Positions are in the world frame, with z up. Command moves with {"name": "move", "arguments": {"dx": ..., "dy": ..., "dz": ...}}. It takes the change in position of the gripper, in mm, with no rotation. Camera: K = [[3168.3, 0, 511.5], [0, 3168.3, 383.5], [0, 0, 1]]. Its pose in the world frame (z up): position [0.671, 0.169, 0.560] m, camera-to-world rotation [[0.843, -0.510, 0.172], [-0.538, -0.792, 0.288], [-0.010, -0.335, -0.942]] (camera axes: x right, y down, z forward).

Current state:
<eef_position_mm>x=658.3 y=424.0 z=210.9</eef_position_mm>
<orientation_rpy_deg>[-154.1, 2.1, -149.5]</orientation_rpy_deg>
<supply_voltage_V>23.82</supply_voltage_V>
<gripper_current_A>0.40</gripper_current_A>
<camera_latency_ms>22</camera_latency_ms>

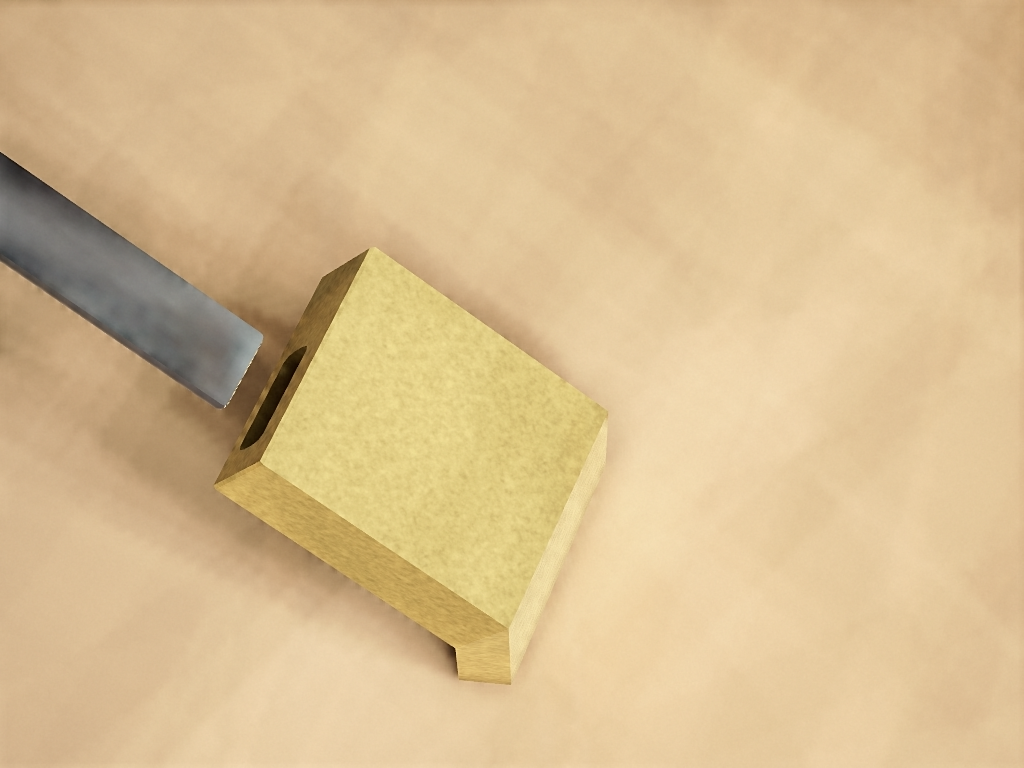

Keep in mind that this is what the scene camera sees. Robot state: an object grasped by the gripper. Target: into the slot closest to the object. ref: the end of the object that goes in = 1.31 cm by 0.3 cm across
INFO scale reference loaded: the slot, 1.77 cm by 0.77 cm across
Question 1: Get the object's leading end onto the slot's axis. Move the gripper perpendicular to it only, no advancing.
{"name": "move", "arguments": {"dx": -0.3, "dy": 5.1, "dz": -8.5}}
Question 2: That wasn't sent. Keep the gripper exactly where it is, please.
{"name": "move", "arguments": {"dx": 0.0, "dy": 0.0, "dz": 0.0}}
